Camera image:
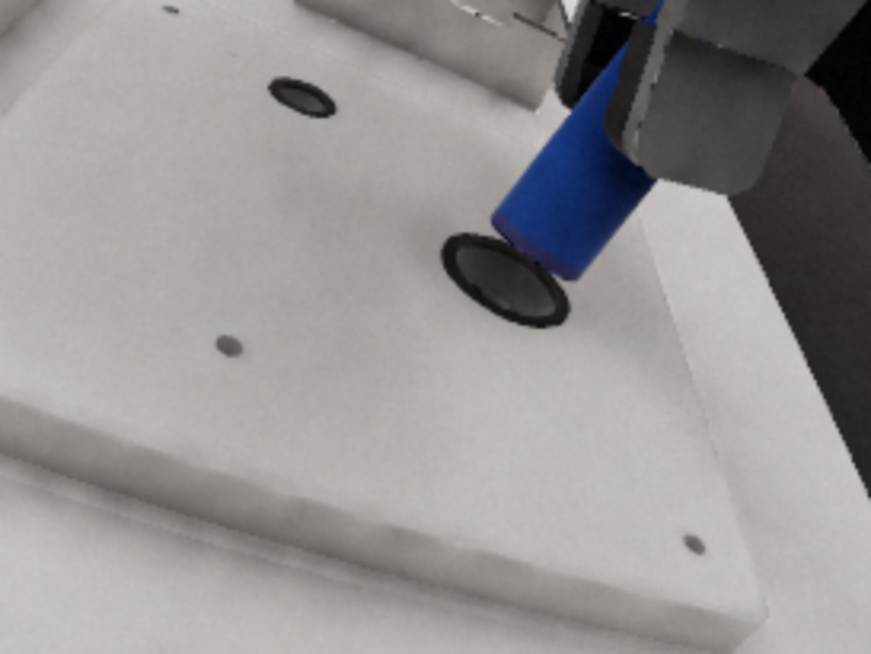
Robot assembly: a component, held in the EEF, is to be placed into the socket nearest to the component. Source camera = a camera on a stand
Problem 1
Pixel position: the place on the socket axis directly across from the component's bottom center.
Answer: (529,243)
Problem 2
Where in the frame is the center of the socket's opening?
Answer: (507,278)
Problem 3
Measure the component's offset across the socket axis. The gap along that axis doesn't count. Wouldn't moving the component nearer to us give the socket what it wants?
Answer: No
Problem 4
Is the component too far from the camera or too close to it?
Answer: Too close to the camera, by 1.8 mm.
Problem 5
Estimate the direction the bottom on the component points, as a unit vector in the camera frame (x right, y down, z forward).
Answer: [-0.62, 0.76, 0.19]
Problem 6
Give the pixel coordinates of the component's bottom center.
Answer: (532,251)
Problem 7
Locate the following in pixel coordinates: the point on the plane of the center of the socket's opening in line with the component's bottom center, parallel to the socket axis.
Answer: (509,286)
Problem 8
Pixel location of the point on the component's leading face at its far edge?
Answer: (535,243)
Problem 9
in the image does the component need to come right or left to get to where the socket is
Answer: left
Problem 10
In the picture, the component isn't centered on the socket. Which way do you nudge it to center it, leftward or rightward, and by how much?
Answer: Leftward, 1.0 mm
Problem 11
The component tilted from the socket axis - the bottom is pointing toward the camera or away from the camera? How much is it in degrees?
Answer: 16.7 deg toward
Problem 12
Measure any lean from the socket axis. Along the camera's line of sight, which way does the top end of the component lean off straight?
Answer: Away from the camera
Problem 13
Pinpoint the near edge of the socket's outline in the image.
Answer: (492,302)
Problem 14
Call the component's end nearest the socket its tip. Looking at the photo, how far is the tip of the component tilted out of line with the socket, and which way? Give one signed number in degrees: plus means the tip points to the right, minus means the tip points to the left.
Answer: -4.6°
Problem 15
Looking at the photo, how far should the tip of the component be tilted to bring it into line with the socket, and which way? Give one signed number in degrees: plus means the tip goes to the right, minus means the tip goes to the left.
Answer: 4.6°
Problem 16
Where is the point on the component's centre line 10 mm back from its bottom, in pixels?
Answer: (573,196)
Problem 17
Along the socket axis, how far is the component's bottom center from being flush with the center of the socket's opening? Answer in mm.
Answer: 7.0 mm
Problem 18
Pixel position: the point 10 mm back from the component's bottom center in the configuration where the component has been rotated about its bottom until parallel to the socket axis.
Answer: (566,197)
